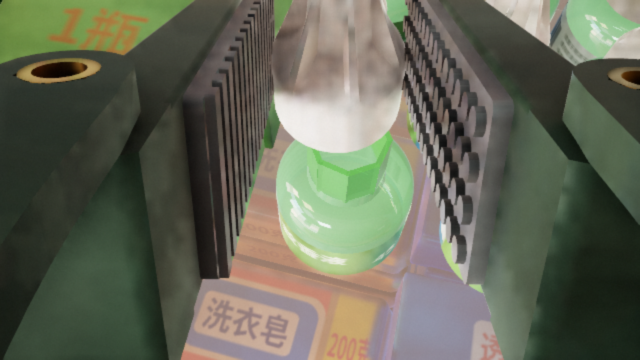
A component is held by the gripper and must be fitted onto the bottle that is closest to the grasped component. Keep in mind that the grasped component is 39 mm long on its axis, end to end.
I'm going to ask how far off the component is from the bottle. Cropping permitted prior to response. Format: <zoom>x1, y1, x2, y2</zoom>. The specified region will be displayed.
<zoom>150, 0, 490, 340</zoom>
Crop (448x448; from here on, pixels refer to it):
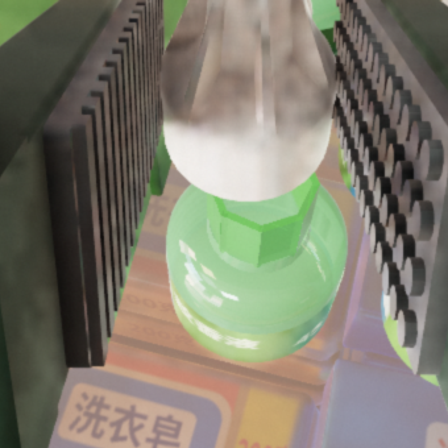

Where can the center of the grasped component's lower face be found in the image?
(246, 128)

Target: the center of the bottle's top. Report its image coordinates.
(263, 181)

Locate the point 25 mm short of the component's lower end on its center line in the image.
(250, 30)

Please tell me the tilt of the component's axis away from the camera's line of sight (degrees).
32°

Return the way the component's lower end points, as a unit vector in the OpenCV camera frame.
[0.01, 0.41, 0.91]

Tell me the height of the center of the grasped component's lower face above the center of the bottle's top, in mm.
22.2 mm

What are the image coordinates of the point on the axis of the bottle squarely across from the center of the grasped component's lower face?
(271, 115)

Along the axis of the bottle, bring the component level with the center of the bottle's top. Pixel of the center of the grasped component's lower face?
(242, 193)

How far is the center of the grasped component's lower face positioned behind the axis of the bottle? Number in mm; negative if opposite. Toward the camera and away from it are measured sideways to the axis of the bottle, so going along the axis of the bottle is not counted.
-3.0

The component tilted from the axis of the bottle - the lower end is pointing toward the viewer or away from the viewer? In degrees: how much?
away, 2°

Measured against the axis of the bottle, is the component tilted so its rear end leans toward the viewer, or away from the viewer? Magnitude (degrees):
toward, 2°
